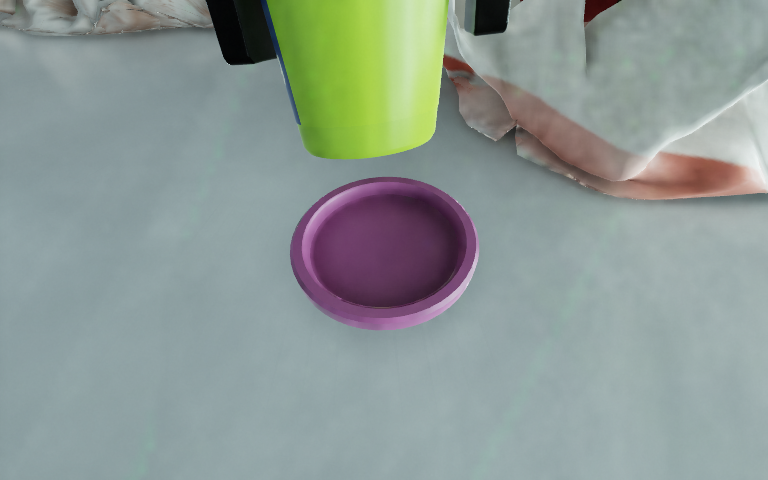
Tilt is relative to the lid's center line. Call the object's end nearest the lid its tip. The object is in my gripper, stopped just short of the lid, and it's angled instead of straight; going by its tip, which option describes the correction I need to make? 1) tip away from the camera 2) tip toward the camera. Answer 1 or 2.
1

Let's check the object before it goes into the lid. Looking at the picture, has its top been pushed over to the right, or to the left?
Left

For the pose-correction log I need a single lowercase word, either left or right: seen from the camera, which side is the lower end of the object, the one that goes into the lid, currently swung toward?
right

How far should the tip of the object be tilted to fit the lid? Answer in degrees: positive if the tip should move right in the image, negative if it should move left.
-1.8°

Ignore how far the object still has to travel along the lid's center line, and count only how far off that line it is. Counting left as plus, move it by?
-1.2 mm

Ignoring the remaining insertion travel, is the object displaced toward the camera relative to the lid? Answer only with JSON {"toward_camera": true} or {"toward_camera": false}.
{"toward_camera": false}

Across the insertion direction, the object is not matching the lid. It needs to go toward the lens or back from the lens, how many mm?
Toward the lens, 27.0 mm.

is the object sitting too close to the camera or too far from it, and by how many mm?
too far from the camera, 27.0 mm
